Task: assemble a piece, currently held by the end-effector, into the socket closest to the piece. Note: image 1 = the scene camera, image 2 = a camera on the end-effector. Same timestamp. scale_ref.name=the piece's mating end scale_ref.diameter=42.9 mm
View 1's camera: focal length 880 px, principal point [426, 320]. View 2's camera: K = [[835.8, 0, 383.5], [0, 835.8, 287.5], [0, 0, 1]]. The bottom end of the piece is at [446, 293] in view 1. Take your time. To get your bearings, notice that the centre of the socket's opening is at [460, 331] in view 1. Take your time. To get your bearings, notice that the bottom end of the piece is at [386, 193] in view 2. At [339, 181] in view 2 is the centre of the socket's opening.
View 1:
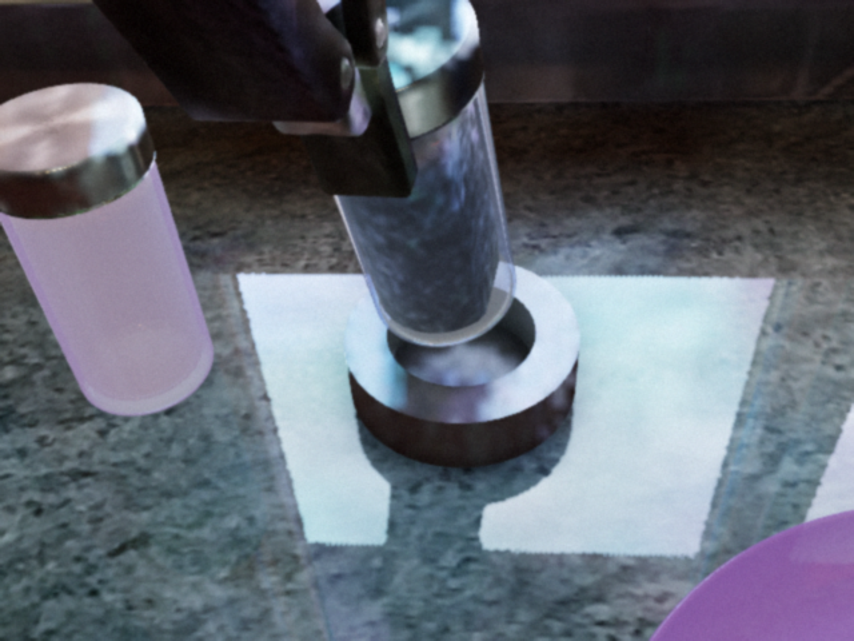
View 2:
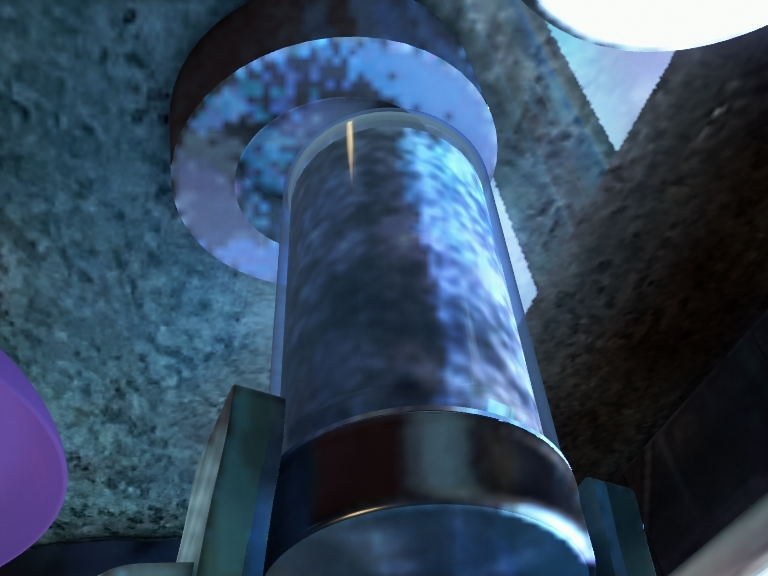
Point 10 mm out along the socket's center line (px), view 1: [459, 306]
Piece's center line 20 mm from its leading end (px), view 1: [434, 249]
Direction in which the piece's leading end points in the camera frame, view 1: [0.19, 0.60, 0.78]
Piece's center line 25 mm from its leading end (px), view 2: [393, 268]
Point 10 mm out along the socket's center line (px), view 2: [346, 213]
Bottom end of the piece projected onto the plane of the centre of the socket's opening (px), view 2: [379, 168]
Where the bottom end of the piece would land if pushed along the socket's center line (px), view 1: [447, 312]
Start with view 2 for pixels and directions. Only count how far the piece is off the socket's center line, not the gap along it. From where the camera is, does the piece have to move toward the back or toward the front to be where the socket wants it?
back
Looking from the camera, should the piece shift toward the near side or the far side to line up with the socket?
Far side
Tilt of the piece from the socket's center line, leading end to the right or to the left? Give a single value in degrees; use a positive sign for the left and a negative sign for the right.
-6
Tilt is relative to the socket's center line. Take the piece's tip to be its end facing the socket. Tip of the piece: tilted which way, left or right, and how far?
6° to the right
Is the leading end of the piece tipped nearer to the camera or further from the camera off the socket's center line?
Further
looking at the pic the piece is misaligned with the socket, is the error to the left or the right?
to the right
